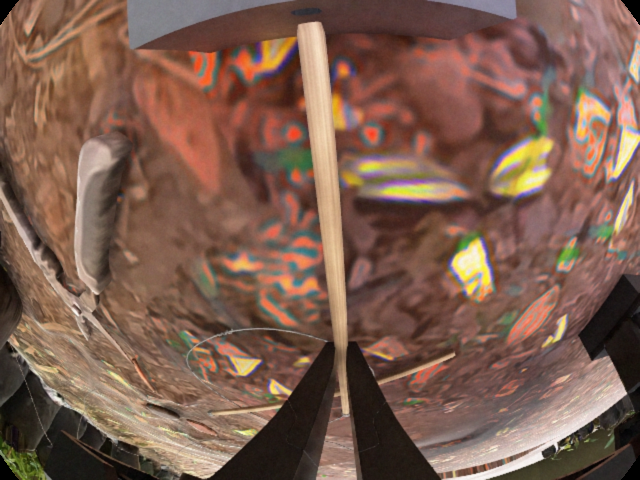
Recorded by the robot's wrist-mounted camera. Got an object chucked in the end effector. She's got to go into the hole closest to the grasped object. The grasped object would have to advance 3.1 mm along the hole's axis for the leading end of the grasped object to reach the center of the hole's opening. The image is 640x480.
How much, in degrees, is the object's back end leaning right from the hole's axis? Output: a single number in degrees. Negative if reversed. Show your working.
Leading end at (309, 23)
50 mm back along its center line: (332, 237)
If it were straight, that would be at (323, 245)
The difference has a component of 9.0 px right
At about 3.97 px/mm, that's 9.0 / 3.97 = 2.3 mm
Its back end leans asin(2.3 / 50) = 3° that way, so its leading end points left
So: 3
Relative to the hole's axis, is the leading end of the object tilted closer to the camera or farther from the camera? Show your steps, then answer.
If it were straight, the object would be seen about 77° from end-on
It's seen about 80° from end-on
Its back end leans 80 - 77 = 3° farther from the camera, so its leading end points closer to the camera
So: closer
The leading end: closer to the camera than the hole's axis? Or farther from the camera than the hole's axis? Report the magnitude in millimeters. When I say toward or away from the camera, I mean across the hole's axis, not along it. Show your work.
Leading end at (309, 23), hole at (306, 11)
Gap along the axis ≈ 3.1 mm
Pushed straight in, it lands at (309, 9)
Its miss has a component of 2.0 px closer to the camera
Scale that way ≈ 1.31 px/mm
Offset = 2.0 / 1.31 = 1.5 mm
So: closer, 1.5 mm
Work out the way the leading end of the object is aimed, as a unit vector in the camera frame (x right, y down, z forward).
[-0.10, -0.79, -0.60]
